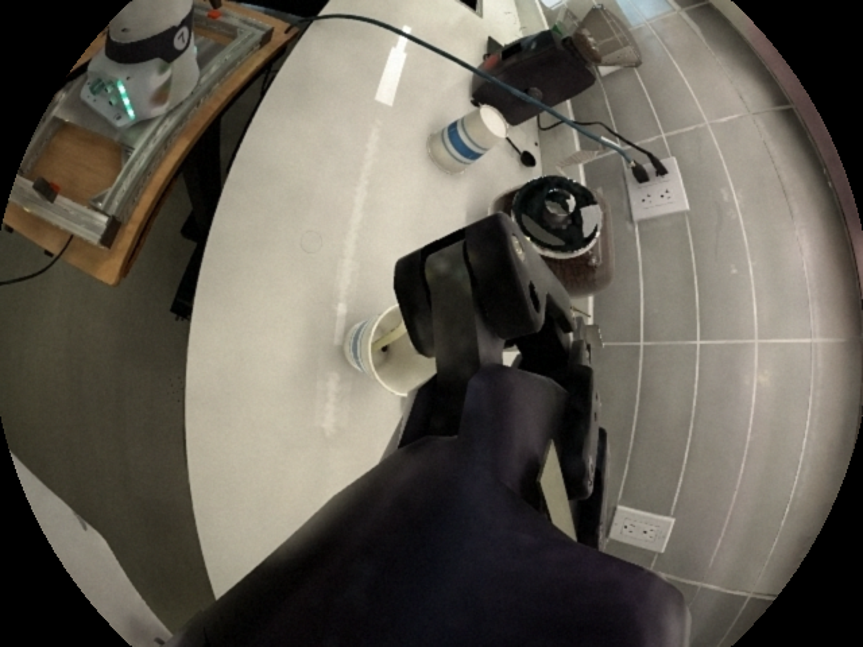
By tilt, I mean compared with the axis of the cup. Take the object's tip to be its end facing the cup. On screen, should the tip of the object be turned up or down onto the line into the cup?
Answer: up
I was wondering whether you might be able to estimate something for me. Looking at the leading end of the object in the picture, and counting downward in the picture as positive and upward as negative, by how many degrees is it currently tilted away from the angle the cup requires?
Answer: +3°
